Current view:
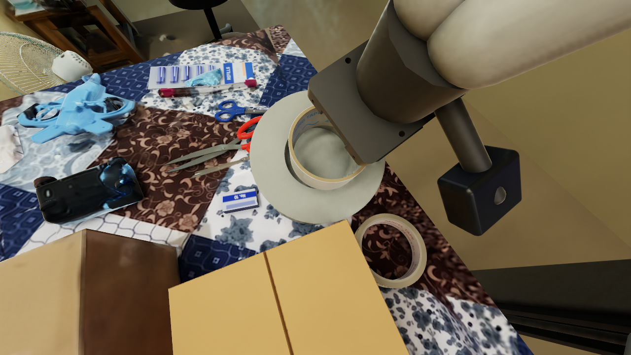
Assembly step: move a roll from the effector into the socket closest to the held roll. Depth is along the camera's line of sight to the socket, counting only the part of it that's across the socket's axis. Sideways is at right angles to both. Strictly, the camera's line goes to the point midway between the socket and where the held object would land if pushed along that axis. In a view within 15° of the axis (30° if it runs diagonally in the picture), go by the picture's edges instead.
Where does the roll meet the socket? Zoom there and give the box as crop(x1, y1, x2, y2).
crop(240, 100, 380, 240)
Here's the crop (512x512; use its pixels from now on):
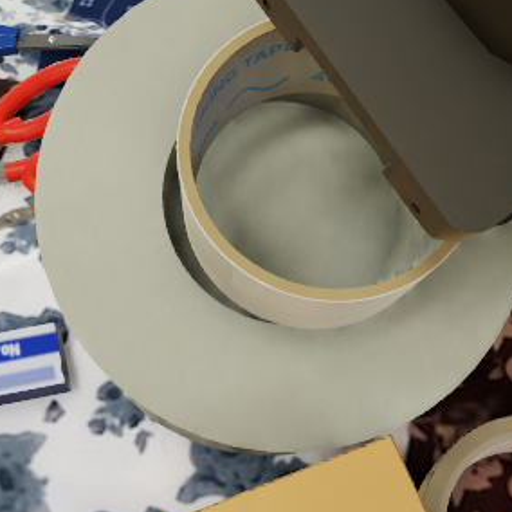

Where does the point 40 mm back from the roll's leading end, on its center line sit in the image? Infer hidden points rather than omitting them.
(330, 156)

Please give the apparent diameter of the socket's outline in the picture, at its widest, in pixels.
256 px

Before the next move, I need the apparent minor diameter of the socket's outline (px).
247 px

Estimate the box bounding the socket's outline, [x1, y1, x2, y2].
[162, 74, 416, 325]

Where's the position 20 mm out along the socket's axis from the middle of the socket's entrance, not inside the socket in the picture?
(299, 182)

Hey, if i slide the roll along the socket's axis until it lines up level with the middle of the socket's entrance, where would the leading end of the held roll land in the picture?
(309, 206)

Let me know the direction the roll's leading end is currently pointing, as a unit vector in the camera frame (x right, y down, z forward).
[-0.08, 0.21, 0.97]

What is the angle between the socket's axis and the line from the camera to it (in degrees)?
15.0°

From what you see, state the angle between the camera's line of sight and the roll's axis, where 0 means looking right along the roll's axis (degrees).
19.4°

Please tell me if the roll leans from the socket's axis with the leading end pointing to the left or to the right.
Right

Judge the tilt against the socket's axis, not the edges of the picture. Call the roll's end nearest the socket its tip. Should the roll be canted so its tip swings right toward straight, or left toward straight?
Left

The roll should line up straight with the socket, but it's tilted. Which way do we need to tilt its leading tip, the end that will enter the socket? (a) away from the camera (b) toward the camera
a

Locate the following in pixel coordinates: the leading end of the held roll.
(312, 202)

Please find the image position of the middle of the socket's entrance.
(291, 197)

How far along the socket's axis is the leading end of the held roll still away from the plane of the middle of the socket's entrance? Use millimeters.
Can't tell exactly from nearly end-on: probably 3 to 30 mm. A look from the side would settle it.
